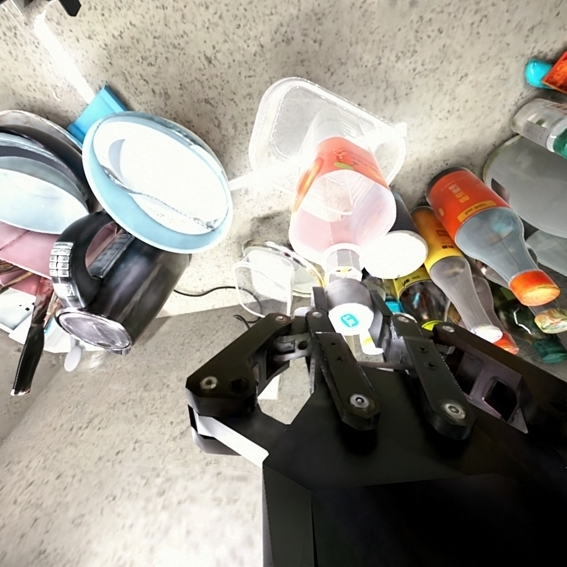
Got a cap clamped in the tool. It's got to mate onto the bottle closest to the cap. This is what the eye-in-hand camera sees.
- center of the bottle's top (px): (343, 279)
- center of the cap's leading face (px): (345, 295)
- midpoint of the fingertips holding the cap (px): (342, 301)
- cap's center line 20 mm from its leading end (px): (349, 318)
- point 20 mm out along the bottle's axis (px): (345, 300)
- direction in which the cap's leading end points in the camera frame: [0.07, -0.65, 0.76]
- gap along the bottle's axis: 14.0 mm
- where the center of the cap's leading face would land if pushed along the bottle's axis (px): (343, 281)

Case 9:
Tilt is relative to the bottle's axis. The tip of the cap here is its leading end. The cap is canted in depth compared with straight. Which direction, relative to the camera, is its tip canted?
Away from the camera

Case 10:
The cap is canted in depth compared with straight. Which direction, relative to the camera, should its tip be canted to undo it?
Toward the camera

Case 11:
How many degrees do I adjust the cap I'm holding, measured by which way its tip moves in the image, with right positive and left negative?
3°

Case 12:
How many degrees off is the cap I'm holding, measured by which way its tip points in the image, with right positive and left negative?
-3°

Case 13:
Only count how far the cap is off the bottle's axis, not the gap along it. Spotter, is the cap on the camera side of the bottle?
No

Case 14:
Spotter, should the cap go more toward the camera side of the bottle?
Yes
